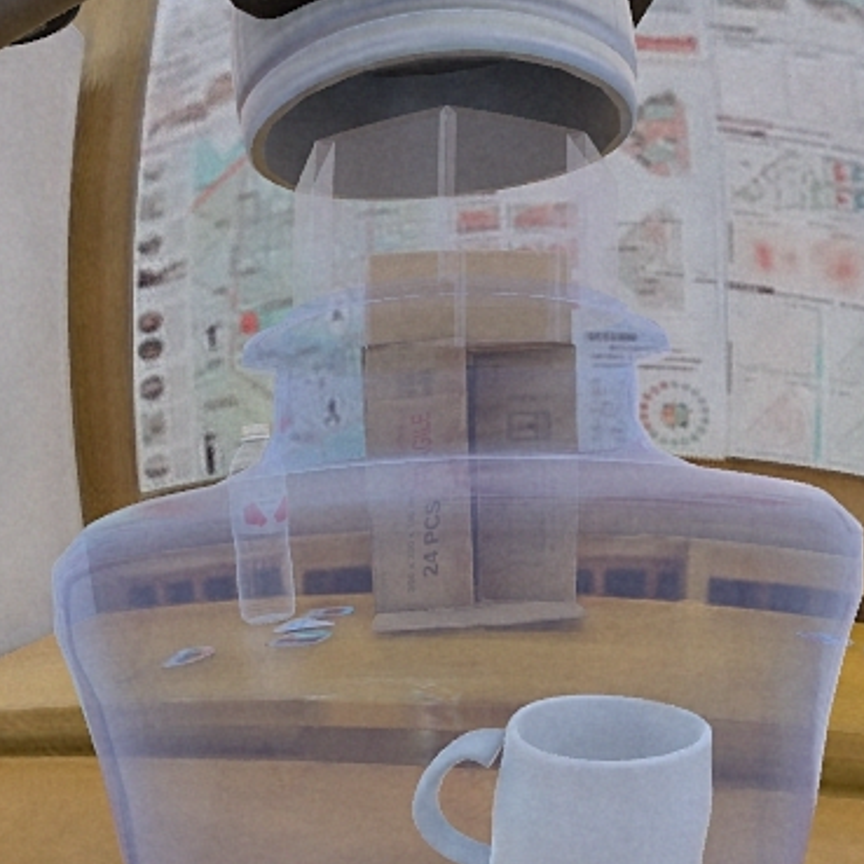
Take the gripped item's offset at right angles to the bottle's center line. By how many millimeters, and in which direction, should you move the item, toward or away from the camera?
3.1 mm away from the camera

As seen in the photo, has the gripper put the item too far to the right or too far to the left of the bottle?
It has put it too far to the left.

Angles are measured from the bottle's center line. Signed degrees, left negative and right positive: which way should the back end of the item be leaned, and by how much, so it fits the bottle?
+5°

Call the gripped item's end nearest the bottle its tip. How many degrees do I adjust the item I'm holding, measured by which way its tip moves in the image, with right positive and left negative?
-5°

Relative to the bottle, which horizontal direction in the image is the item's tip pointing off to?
Right
